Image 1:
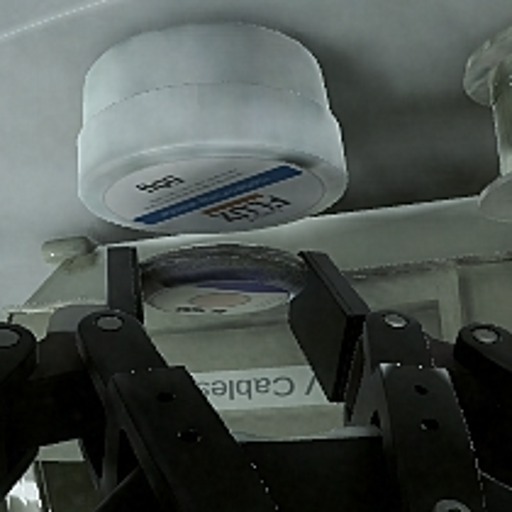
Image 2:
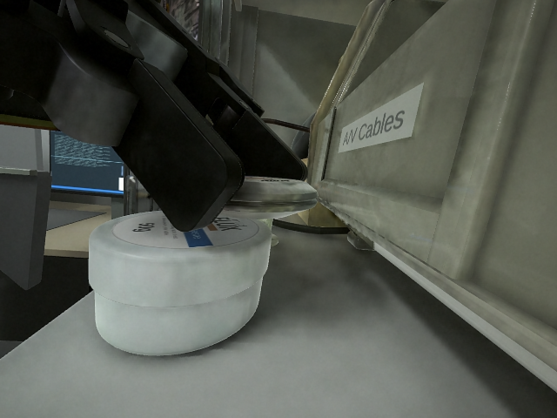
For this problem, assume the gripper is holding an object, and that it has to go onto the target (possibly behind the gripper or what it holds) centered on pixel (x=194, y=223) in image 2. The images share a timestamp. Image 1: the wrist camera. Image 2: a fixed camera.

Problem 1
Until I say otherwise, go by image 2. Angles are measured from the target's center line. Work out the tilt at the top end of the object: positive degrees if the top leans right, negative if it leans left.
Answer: -2°
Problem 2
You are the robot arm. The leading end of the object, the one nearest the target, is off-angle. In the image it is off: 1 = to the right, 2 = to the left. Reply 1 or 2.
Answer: 1
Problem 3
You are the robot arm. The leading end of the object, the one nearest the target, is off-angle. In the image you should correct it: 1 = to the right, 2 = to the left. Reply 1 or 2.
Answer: 2
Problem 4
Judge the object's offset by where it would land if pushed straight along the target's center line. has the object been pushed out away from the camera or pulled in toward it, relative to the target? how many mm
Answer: pulled in toward the camera, 9.2 mm
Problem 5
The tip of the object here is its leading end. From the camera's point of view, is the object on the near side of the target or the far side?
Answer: The near side.
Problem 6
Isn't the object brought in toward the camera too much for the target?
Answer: Yes
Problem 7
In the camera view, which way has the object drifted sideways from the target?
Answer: To the right
